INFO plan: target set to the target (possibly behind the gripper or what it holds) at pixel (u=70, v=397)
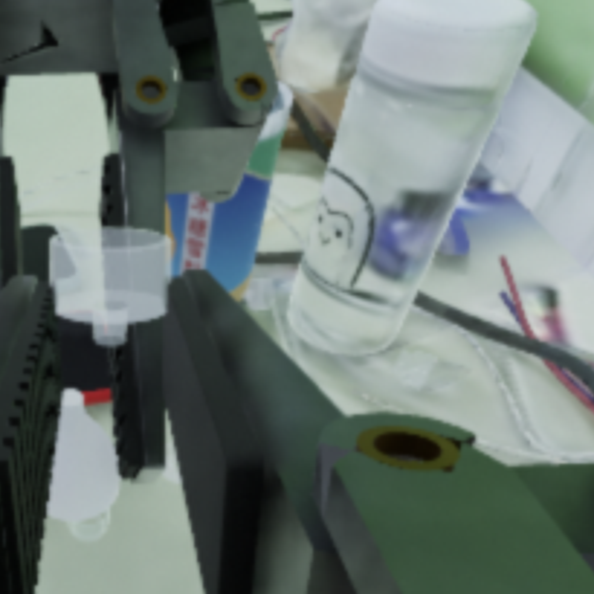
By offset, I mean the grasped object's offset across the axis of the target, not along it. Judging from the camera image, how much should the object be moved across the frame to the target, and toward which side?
7.0 mm toward the left

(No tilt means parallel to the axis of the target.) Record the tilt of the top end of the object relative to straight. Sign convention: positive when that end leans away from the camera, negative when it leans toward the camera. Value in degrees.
21°

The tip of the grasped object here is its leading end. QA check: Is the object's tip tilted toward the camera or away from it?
The tip is tilted 21° toward the camera.

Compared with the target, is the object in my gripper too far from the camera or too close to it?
It's too far from the camera.

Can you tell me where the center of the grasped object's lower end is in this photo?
[109, 340]

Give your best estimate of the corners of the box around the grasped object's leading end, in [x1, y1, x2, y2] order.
[94, 335, 125, 346]

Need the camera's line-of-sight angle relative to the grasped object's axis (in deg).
71

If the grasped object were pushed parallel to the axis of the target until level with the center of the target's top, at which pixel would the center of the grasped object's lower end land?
[108, 392]

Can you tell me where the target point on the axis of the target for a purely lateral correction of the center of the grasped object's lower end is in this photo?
[68, 346]

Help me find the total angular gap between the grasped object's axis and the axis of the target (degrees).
21
